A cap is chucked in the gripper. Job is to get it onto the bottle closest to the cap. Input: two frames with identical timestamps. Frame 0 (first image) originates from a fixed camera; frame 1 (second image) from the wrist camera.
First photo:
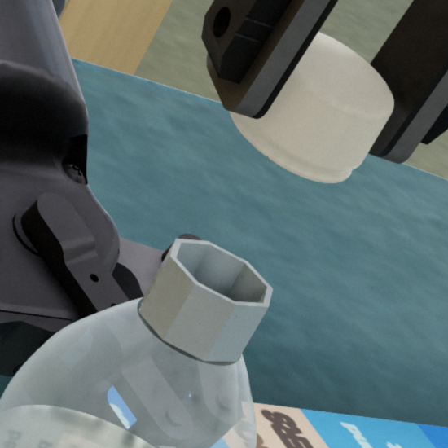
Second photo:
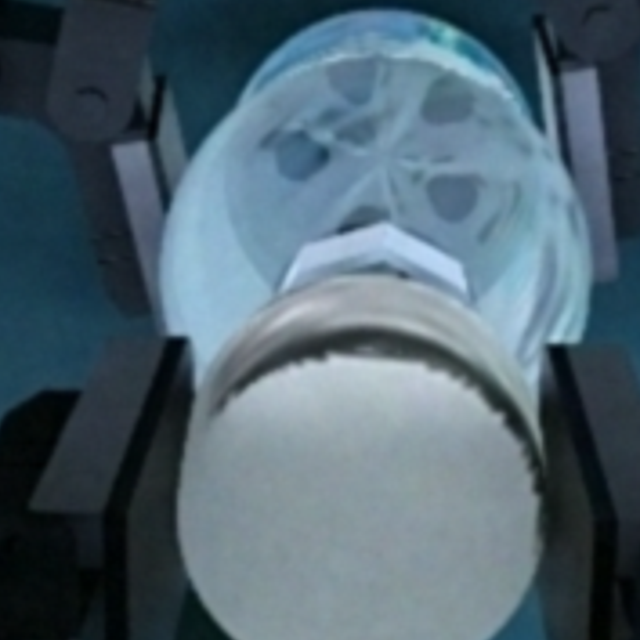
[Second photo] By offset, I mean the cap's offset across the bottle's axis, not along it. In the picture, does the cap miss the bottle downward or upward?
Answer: It misses upward in the picture.

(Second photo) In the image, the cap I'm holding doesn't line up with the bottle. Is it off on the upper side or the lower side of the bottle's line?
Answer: upper

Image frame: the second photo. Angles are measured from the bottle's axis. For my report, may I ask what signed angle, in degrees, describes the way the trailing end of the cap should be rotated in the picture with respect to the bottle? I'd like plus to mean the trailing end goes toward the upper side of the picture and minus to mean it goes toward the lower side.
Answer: +6°
